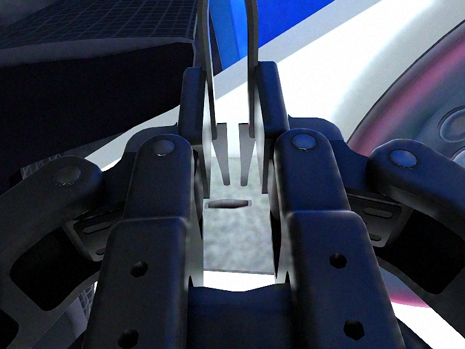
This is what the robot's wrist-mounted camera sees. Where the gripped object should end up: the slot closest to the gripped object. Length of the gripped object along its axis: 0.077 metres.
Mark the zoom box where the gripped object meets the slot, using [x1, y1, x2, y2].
[90, 50, 300, 260]
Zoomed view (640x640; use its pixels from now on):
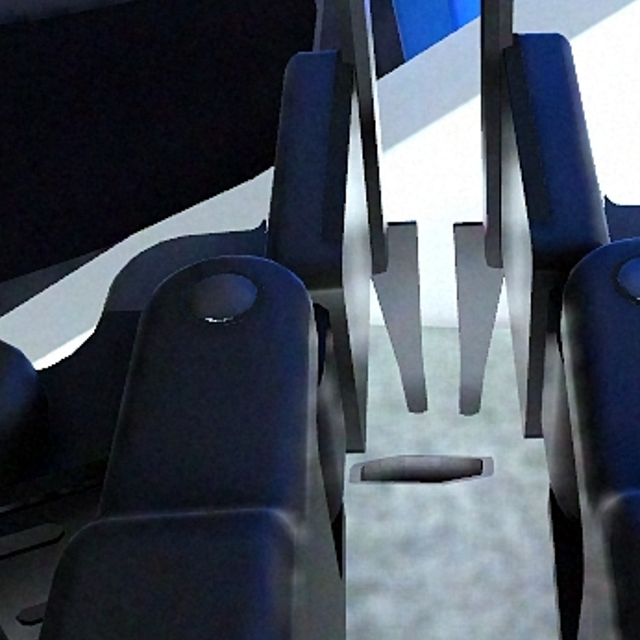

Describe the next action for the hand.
Move the gripped object 3.3 mm left and 3.9 mm away from the camera. Then push it straight in.

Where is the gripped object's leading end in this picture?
(443, 412)

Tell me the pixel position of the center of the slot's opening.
(421, 469)

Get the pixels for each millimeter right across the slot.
7.1

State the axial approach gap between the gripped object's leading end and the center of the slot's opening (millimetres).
13.8 mm

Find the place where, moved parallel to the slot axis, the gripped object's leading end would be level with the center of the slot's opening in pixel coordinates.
(446, 488)

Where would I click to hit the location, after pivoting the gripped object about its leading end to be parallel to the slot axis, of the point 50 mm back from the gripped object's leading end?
(430, 29)

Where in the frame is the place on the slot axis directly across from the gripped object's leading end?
(417, 394)

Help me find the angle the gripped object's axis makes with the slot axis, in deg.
1°
